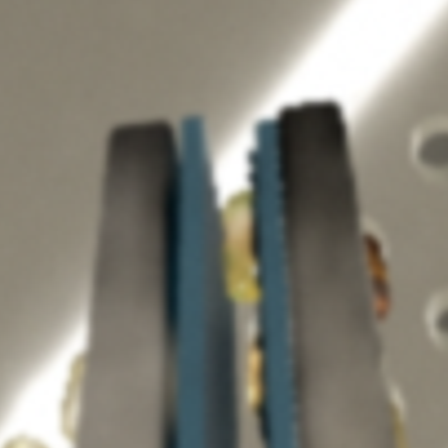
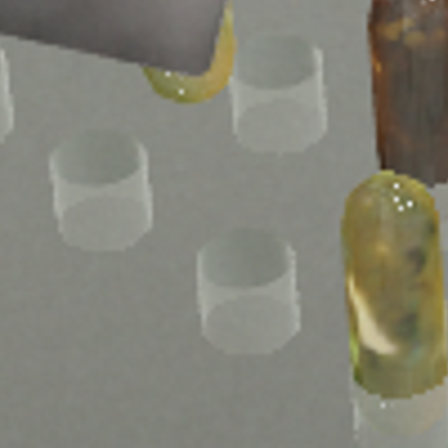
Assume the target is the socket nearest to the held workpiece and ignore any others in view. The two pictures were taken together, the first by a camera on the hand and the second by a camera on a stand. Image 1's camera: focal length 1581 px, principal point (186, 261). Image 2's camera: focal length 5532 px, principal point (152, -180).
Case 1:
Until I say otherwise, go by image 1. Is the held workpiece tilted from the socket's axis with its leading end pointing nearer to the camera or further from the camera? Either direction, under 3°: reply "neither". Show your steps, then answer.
If it were straight, the held workpiece would be seen about 23° from end-on
It's seen about 21° from end-on
Its tail end leans 23 - 21 = 2° nearer to the camera, so its leading end points further from the camera
Final answer: neither

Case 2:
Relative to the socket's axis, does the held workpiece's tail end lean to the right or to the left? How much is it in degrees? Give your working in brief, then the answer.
Leading end at (249, 207)
10 mm back along its center line: (247, 244)
If it were straight, that would be at (248, 246)
The difference has a component of 0.8 px to the left
At about 10.06 px/mm, that's 0.8 / 10.06 = 0.1 mm
Its tail end leans asin(0.1 / 10) = 1° that way, so its leading end points to the right
Final answer: 1° left

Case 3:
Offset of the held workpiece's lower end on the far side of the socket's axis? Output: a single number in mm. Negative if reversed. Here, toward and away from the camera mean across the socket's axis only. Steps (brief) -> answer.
Image 1: leading end at (249, 207), socket at (251, 182)
Image 2: leading end at (193, 95), socket at (244, 259)
Let g be the gap along the axis, d the offset away from image 1's camera, and s the offset to the right in image 1
s ≈ -0.1 mm
In image 1 it looks 2.6 mm out along the axis: 0.38 g + 0.93 d = 2.6
In image 2 it looks 10.6 mm out along the axis: 0.79 g - 0.19 d + 0.58 s = 10.6
Solving: g = 12.9 mm, d = -2.5 mm
Final answer: -2.5

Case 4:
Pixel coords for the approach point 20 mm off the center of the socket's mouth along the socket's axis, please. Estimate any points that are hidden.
(249, 256)

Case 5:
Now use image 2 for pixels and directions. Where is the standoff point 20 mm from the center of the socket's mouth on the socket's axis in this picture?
(221, 6)

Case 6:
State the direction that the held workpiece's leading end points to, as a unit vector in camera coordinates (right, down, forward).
[0.11, 0.83, 0.54]

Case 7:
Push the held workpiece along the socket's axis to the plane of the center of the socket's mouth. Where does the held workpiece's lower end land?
(208, 256)

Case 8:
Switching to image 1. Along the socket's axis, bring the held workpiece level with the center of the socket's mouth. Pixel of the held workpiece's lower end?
(250, 162)
